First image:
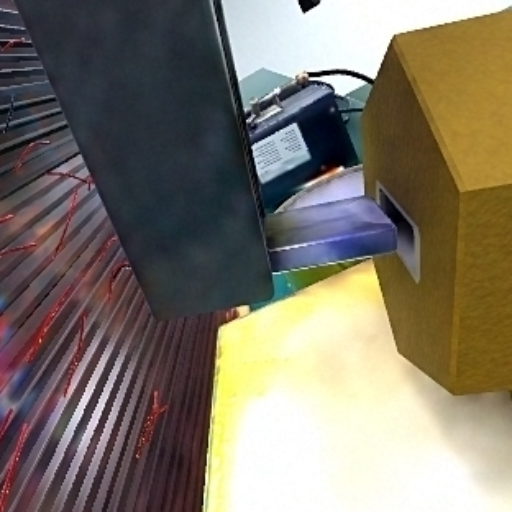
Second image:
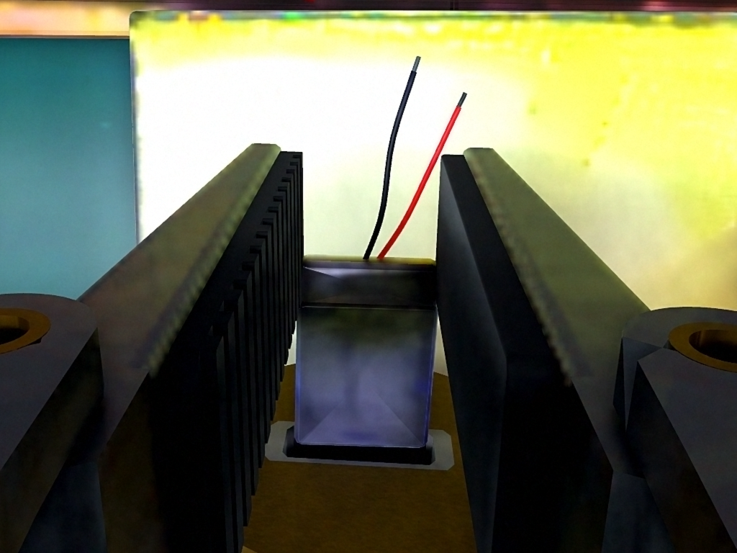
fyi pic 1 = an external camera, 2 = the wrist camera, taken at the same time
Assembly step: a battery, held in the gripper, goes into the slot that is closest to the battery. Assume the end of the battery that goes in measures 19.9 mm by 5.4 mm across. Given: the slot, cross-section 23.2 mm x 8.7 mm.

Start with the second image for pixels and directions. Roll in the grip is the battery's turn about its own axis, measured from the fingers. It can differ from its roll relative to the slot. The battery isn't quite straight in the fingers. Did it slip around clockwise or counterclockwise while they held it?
It slipped around counterclockwise, 2 degrees.
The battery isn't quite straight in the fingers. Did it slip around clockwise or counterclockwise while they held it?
It slipped around counterclockwise, 2 degrees.
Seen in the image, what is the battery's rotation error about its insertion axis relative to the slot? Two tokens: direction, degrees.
anticlockwise 2
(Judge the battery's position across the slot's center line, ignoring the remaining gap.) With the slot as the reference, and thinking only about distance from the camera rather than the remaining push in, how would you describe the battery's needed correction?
Further from the camera
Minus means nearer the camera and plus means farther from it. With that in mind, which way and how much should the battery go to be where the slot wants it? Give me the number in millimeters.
+1.5 mm
